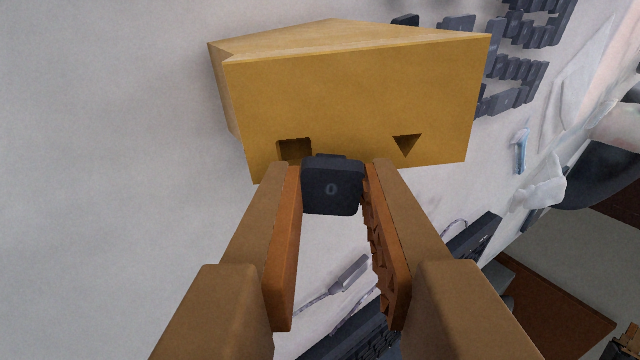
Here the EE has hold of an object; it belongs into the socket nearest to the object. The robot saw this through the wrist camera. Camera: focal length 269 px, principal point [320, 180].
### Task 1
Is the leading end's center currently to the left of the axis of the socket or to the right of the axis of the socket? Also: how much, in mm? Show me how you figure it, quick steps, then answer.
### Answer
Leading end at [329, 166], socket at [294, 154]
Gap along the axis ≈ 1.3 mm
Pushed straight in, it lands at [328, 164]
Its miss has a component of 33.1 px right
Scale that way ≈ 3.55 px/mm
Offset = 33.1 / 3.55 = 9.3 mm
Answer: right, 9.3 mm
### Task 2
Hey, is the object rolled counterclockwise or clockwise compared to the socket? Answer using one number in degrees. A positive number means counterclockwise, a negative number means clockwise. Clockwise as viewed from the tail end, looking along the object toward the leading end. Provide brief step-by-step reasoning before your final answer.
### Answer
Across its leading end, its midline runs from [314, 165] to [344, 168]
Matched to the socket, that would run from [314, 167] to [344, 165]
So it's rolled about 10° clockwise
Answer: -10
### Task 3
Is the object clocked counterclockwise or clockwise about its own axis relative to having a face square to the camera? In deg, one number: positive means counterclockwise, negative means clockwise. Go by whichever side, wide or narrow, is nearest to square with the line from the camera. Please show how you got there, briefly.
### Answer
Across its leading end, its midline runs from [314, 165] to [344, 168]
Square to the camera, that would run from [314, 167] to [344, 166]
So it's rolled about 8° clockwise
Answer: -8
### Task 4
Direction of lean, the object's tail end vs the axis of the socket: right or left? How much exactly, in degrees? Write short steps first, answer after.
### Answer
Leading end at [329, 166]
10 mm back along its center line: [330, 189]
If it were straight, that would be at [333, 185]
The difference has a component of 2.9 px left
At about 3.98 px/mm, that's 2.9 / 3.98 = 0.7 mm
Its tail end leans asin(0.7 / 10) = 4° that way, so its leading end points right
Answer: left, 4°
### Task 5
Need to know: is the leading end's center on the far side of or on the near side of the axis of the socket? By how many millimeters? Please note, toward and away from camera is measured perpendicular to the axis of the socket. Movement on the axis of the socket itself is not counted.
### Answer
far side, 4.0 mm
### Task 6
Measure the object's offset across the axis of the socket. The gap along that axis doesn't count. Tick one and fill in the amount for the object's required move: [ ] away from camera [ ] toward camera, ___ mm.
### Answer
Toward camera, 4.0 mm
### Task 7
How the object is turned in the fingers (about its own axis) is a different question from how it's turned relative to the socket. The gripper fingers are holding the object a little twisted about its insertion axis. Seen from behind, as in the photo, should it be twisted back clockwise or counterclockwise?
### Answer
Counterclockwise
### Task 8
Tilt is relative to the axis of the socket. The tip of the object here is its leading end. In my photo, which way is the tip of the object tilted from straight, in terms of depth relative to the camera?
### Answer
Toward the camera
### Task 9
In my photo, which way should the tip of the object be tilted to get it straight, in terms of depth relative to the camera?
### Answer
Away from the camera
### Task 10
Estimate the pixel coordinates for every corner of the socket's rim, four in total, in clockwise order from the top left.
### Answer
[274, 140], [310, 136], [313, 168], [280, 171]
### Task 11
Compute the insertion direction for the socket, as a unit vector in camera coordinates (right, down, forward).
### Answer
[-0.06, -0.51, 0.86]
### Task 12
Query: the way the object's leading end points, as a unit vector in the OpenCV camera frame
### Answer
[0.00, -0.62, 0.79]
